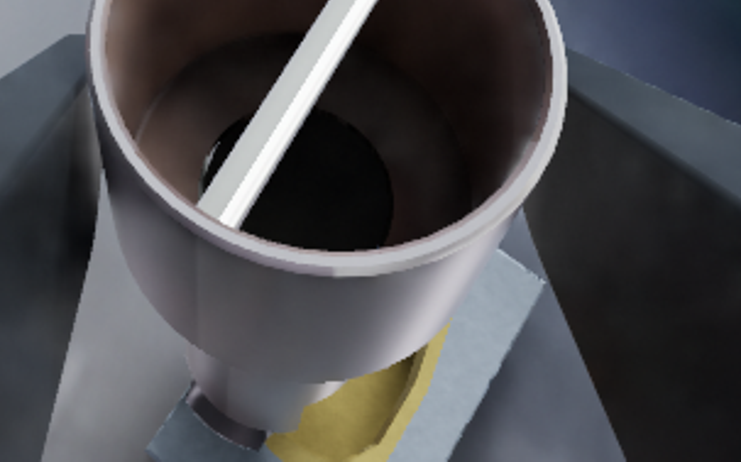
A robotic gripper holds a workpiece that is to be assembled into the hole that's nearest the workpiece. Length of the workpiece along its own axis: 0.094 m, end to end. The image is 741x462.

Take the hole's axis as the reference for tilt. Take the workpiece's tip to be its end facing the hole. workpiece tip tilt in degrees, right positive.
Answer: -2

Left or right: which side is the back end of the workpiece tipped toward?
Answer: Right

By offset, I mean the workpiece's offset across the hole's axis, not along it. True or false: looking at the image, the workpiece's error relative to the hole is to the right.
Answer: False

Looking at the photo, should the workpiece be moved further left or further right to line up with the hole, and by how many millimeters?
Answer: Further right, 13 mm

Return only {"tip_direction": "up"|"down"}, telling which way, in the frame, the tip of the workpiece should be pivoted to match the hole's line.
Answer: {"tip_direction": "up"}

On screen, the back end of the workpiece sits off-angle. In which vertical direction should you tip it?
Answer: Down

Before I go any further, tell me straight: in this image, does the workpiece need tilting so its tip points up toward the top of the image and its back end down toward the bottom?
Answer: Yes
